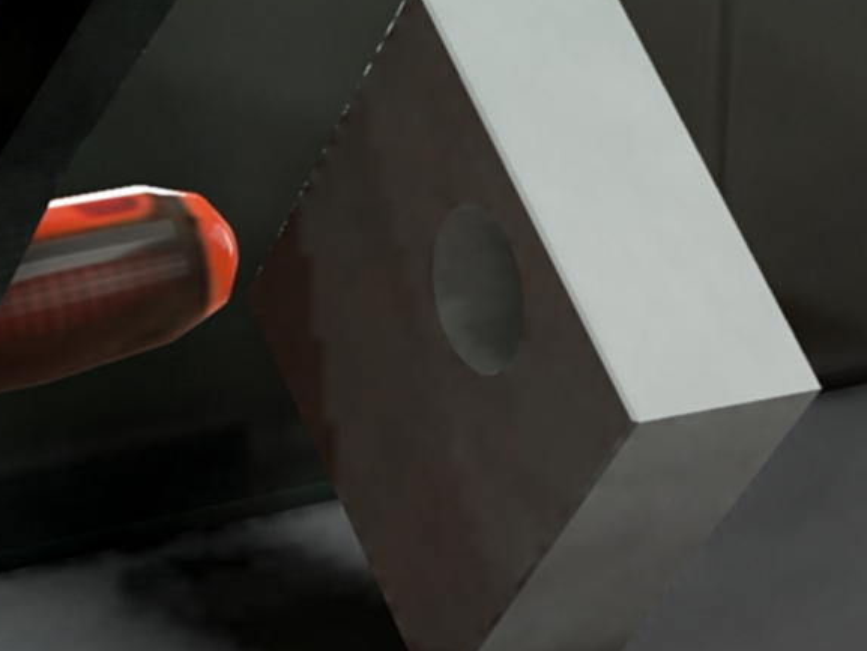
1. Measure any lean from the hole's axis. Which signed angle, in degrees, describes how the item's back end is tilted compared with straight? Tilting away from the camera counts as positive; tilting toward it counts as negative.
+3°
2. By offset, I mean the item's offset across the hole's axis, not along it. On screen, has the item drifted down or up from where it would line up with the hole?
Up
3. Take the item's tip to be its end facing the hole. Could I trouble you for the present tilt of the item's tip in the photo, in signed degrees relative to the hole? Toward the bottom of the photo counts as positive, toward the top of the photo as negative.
-5°
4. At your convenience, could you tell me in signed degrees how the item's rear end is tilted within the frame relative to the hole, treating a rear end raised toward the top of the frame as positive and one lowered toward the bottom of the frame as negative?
-5°
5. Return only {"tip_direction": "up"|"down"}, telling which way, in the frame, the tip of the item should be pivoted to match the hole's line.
{"tip_direction": "down"}
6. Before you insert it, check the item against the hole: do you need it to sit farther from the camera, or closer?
Farther
